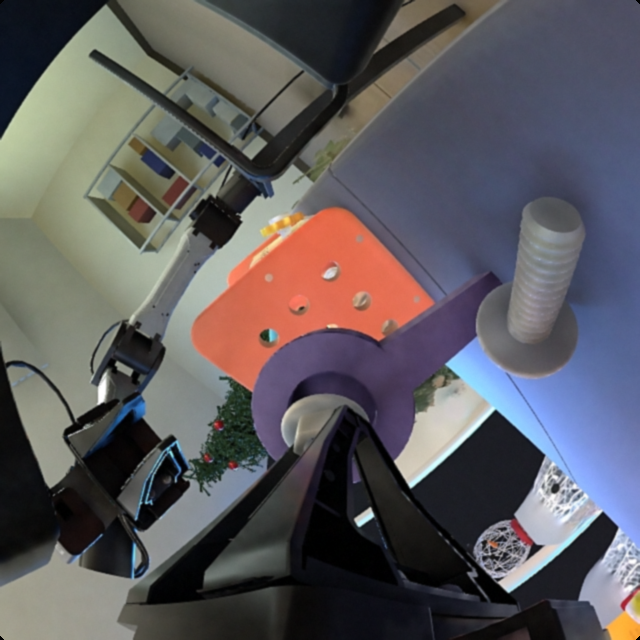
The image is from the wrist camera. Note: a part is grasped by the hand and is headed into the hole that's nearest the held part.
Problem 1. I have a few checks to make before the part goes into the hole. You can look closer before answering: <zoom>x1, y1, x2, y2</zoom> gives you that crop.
<zoom>250, 330, 440, 520</zoom>
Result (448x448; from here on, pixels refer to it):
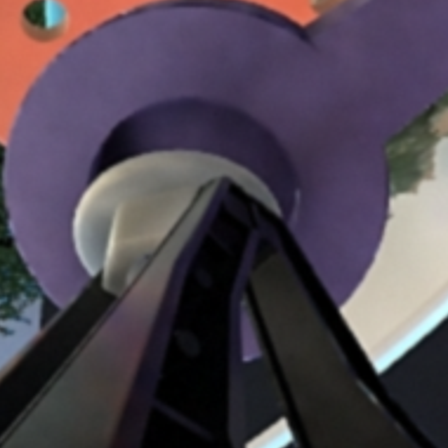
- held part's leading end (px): x=178, y=230
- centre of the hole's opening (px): x=191, y=200
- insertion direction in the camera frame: [0.13, -0.04, 0.99]
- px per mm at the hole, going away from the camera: 5.4
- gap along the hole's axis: 9.2 mm
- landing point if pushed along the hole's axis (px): x=184, y=211
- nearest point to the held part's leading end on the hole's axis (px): x=185, y=219
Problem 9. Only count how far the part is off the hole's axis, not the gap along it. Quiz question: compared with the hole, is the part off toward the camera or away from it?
Away from it
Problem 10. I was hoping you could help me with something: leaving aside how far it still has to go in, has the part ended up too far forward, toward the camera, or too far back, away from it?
back
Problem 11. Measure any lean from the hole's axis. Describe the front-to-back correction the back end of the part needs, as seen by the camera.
Leaning toward the camera
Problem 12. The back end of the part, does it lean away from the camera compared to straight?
Yes
